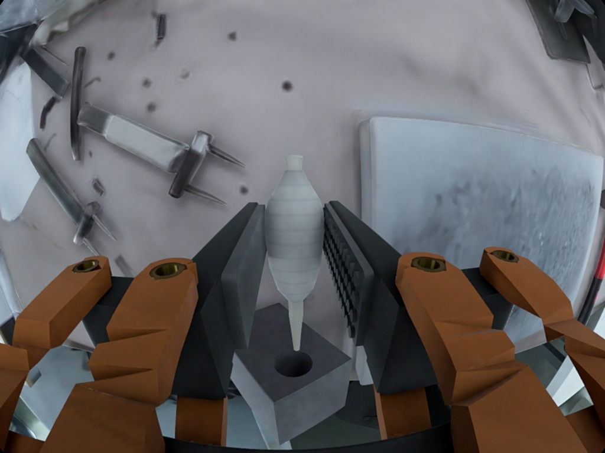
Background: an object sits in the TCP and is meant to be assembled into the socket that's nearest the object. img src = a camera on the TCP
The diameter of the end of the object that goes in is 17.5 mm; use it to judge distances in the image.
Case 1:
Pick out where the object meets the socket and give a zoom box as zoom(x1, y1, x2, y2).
zoom(210, 220, 410, 420)
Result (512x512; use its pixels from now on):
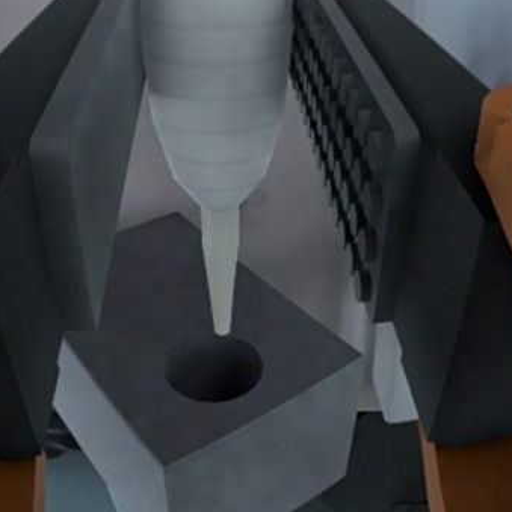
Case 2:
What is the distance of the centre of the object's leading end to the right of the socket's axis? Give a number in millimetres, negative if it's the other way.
2
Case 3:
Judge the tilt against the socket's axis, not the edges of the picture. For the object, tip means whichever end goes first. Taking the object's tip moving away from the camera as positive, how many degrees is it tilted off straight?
-6°
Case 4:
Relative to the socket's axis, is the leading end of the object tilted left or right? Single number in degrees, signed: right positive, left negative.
0
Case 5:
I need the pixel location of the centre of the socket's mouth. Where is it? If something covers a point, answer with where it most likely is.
(213, 366)
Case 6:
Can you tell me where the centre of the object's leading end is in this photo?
(222, 330)
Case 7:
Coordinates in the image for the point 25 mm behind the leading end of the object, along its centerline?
(220, 218)
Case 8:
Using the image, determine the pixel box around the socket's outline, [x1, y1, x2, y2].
[163, 334, 262, 402]
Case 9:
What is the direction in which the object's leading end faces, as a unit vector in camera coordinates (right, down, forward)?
[0.01, 0.99, 0.17]
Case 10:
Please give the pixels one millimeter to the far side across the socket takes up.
3.4
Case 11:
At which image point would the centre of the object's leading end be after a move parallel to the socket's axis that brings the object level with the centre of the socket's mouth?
(222, 366)
